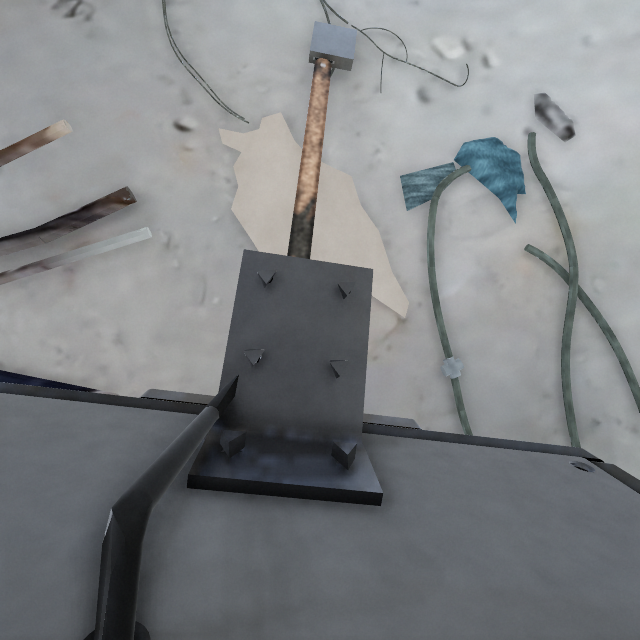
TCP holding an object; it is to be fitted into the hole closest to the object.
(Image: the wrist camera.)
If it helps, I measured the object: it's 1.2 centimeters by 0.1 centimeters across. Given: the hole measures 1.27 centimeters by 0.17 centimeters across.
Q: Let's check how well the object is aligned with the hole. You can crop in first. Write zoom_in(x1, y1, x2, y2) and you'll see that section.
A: zoom_in(280, 10, 380, 110)
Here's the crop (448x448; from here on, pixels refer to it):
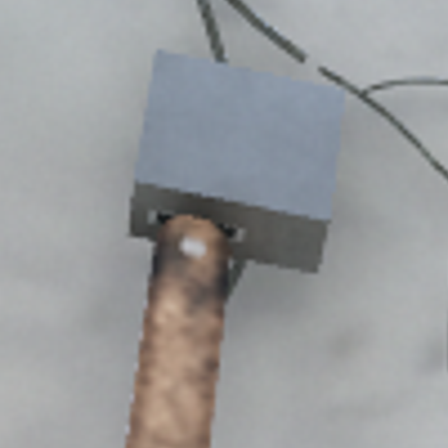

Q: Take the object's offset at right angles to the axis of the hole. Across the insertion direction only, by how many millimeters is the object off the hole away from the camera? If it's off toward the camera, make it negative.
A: -1.7 mm

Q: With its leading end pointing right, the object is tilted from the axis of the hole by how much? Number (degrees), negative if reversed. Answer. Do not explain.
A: -1

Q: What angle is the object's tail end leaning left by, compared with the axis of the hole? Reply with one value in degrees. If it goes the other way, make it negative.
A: -1

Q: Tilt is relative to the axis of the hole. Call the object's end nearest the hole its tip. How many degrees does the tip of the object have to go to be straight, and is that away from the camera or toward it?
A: 7°, toward the camera

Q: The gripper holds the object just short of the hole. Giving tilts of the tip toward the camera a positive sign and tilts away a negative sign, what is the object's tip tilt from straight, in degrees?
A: -7°

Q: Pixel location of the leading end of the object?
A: (196, 221)

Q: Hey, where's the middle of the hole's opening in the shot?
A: (196, 225)

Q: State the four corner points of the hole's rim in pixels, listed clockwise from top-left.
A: (157, 212), (236, 228), (234, 238), (155, 222)

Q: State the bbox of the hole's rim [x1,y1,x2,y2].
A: [155, 212, 236, 238]

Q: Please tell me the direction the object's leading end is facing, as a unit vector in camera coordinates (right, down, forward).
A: [0.08, -0.90, 0.43]

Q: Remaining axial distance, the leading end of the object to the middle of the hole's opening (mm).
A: 1.3 mm

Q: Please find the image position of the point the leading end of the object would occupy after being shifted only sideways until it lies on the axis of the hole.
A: (195, 231)

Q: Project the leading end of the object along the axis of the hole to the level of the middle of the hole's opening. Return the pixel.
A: (197, 215)
